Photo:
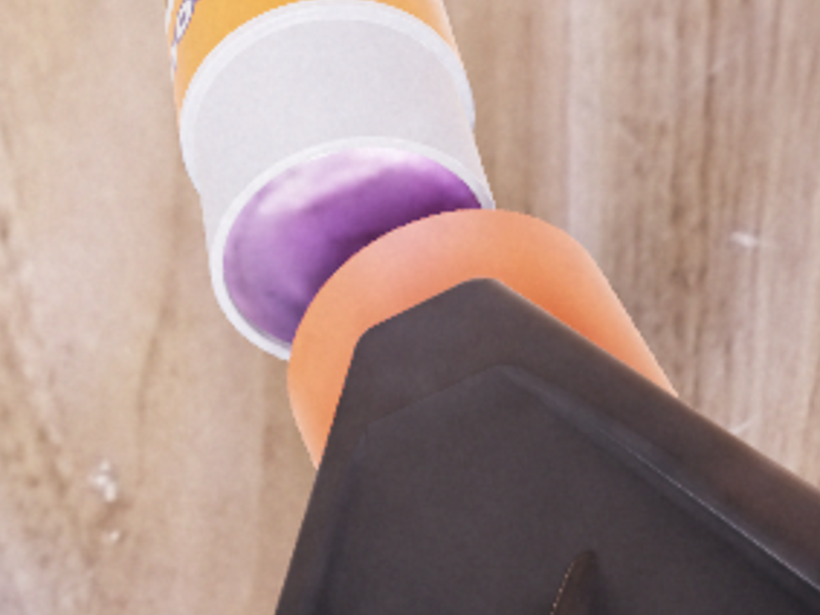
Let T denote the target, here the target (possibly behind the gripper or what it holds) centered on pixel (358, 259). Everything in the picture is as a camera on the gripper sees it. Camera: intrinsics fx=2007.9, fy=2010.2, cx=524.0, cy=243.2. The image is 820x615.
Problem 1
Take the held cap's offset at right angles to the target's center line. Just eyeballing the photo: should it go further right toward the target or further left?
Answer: It should go further left.
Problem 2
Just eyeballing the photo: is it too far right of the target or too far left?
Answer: It's too far right.
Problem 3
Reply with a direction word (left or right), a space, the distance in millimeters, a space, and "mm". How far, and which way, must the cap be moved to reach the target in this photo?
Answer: left 5.7 mm
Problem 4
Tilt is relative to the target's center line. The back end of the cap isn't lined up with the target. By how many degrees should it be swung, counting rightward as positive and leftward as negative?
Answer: -7°
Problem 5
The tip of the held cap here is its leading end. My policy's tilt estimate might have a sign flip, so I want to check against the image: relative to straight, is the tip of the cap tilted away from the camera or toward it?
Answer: The tip is tilted away from the camera.
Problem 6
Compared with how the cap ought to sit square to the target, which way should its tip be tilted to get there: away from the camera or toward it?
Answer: Toward it
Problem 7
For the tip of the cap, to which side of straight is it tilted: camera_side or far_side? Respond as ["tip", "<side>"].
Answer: ["tip", "far_side"]
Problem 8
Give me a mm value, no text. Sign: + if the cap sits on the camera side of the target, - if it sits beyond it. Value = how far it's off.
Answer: -2.2
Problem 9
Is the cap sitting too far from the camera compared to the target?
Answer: Yes
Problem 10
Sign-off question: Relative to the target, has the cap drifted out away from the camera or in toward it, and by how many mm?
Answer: Out away from the camera, 2.2 mm
